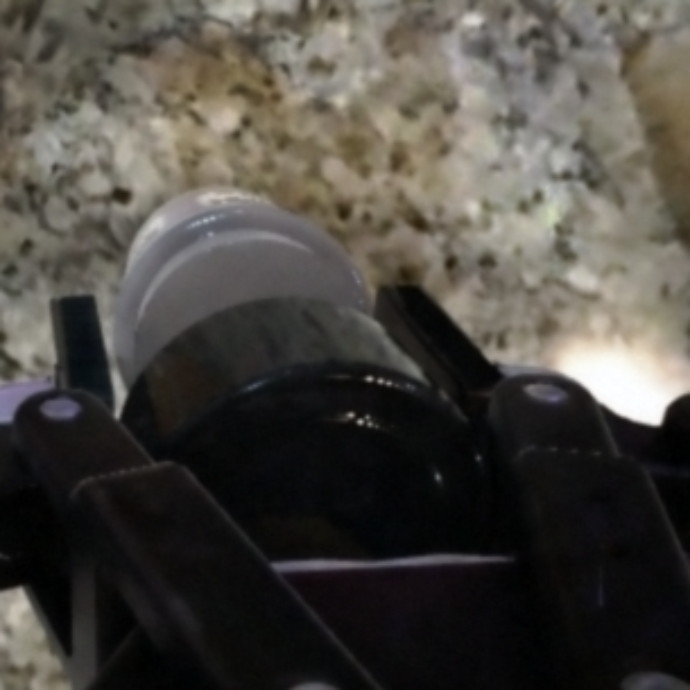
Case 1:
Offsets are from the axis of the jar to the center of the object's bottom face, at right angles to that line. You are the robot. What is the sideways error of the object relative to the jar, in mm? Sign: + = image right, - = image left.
+1 mm

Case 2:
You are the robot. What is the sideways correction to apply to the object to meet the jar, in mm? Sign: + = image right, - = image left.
-1 mm

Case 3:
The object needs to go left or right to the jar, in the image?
Left

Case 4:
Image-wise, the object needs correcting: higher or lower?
Higher

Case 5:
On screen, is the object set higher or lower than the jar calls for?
lower

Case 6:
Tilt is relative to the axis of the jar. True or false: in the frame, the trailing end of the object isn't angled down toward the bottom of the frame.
False

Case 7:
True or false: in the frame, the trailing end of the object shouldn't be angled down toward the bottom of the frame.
True

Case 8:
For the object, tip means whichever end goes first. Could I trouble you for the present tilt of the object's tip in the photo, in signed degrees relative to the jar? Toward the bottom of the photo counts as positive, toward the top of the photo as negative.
-13°

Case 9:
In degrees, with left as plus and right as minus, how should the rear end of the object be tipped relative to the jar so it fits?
+8°
